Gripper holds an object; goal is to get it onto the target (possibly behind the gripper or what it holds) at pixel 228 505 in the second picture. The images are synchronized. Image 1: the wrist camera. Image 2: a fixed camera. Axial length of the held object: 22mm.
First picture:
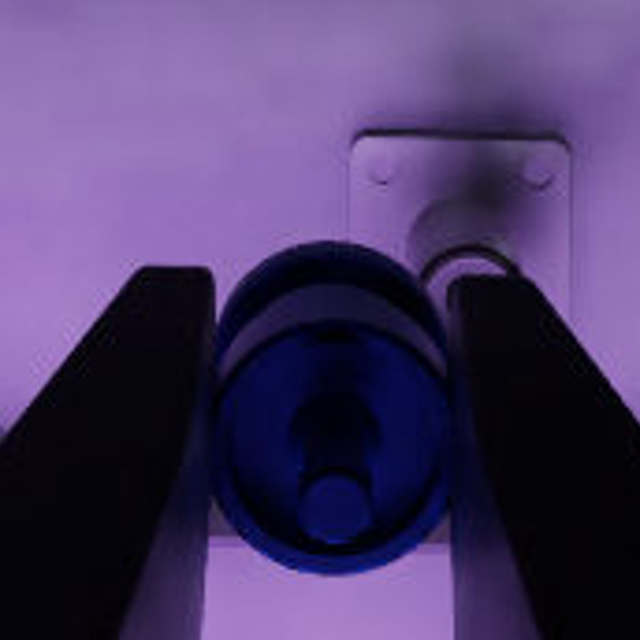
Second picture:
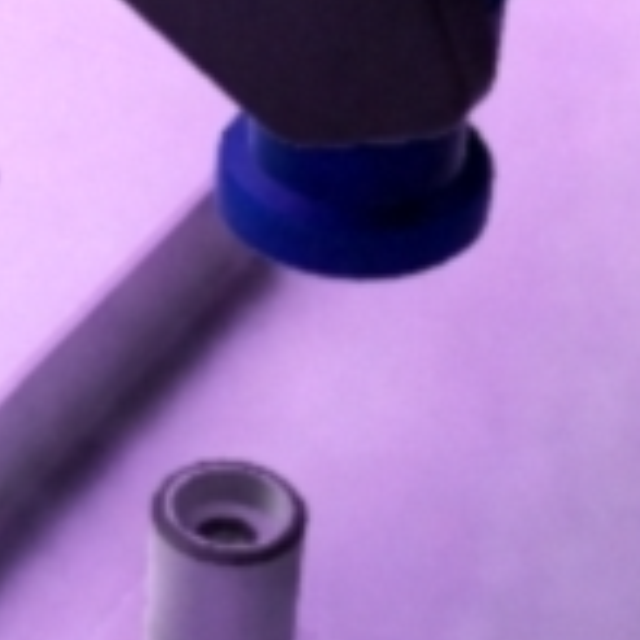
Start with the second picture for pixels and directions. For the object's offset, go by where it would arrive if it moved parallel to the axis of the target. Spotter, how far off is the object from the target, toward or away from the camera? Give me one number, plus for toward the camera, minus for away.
-8.4 mm

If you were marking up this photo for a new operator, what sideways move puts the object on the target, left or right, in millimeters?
Left, 4.9 mm
